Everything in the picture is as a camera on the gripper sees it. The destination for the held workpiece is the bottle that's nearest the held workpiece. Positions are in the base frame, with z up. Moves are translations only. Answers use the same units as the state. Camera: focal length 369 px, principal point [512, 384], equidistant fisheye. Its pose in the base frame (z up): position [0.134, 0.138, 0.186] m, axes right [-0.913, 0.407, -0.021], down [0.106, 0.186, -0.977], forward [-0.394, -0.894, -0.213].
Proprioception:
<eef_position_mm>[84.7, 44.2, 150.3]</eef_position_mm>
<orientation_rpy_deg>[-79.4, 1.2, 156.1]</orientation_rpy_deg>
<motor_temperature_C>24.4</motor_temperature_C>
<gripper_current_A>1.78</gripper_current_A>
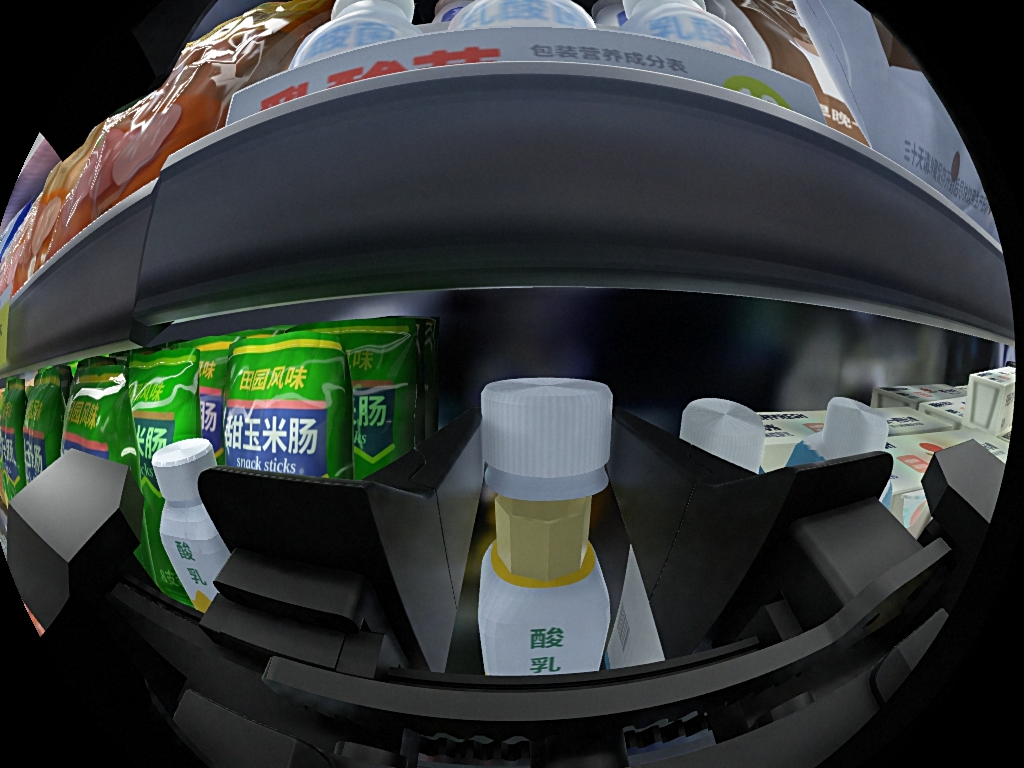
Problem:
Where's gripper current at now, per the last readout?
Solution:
1.78 A
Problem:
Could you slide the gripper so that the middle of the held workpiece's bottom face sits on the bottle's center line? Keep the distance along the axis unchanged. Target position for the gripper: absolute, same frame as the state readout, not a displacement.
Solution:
[82.6, 39.3, 150.3]
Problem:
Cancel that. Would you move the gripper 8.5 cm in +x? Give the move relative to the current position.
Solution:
[85.0, 0.0, 0.0]
